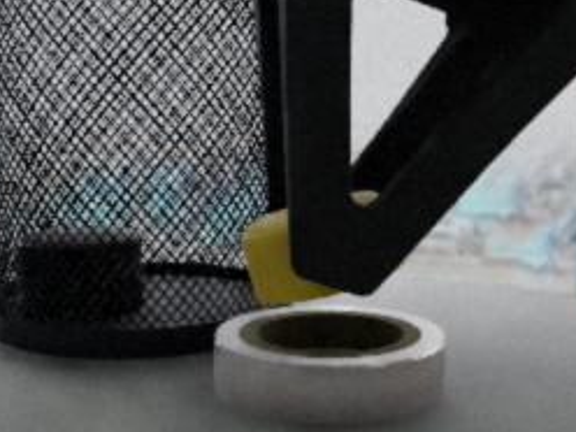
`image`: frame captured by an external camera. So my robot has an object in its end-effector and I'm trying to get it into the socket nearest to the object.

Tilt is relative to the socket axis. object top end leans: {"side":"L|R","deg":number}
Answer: {"side":"L","deg":14.8}
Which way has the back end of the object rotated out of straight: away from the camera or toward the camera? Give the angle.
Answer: Toward the camera, 2.0°
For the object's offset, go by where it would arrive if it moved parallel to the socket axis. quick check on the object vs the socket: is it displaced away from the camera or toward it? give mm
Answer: toward the camera, 12 mm
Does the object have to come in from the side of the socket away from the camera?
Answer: No
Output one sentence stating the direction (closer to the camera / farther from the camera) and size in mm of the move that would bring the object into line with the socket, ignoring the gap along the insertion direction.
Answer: Move it 12 mm farther from the camera.
